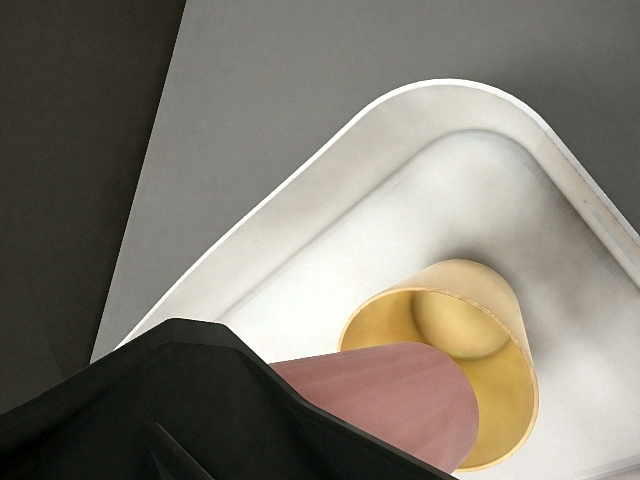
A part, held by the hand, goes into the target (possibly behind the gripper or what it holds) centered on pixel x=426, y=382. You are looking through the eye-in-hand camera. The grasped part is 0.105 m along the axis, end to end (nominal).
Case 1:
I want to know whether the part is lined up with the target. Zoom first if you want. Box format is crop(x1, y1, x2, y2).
crop(300, 160, 620, 480)
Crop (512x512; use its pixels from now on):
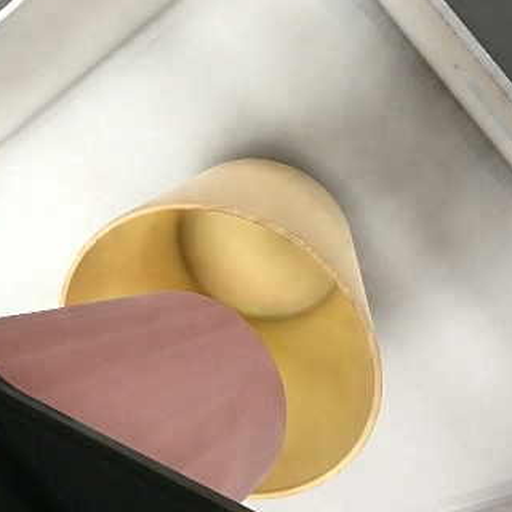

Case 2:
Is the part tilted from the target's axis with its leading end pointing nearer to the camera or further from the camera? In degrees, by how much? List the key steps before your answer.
Leading end at [182, 394]
30 mm back along its center line: [120, 425]
If it were straight, that would be at [138, 486]
The difference has a component of 34.3 px nearer to the camera
At about 4.35 px/mm, that's 34.3 / 4.35 = 7.9 mm
Its rear end leans asin(7.9 / 30) = 15° that way, so its leading end points further from the camera
=> Further, 15 degrees

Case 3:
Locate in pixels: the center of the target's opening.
[202, 355]

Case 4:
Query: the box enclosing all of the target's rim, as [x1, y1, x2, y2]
[63, 209, 372, 494]

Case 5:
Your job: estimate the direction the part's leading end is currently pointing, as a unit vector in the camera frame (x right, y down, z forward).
[0.56, 0.13, 0.82]

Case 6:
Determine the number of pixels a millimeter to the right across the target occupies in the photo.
4.5

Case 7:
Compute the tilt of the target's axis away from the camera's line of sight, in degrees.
33 degrees

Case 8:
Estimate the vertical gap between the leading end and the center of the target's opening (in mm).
17.3 mm

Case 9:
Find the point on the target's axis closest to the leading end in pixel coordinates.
[183, 395]

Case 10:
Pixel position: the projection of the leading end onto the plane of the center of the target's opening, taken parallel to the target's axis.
[202, 354]
